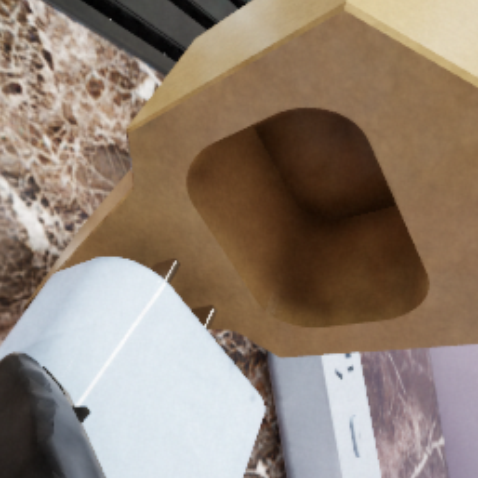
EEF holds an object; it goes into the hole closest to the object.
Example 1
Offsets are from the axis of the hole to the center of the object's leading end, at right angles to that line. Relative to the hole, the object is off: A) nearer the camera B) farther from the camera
B
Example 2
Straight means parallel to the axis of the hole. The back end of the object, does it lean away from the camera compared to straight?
Yes
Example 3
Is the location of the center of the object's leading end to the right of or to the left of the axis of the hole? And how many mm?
left, 15.4 mm
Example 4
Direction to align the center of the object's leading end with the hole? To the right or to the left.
right
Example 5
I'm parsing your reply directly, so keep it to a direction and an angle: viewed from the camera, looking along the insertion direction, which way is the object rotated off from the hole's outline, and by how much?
counterclockwise 3°
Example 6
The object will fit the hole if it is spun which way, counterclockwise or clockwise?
clockwise
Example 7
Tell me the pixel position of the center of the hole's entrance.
[302, 237]
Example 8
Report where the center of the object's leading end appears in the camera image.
[185, 286]
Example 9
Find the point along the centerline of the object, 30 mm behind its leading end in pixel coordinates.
[118, 416]
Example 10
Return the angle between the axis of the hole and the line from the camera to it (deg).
40 degrees
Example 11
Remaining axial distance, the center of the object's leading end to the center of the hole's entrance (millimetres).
7.0 mm
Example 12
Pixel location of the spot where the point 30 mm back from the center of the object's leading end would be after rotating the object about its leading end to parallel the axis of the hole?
[123, 416]
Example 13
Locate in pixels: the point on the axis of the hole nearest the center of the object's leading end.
[293, 265]
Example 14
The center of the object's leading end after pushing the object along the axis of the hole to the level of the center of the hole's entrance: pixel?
[197, 262]
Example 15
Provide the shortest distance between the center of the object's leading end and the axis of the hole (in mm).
20.6 mm
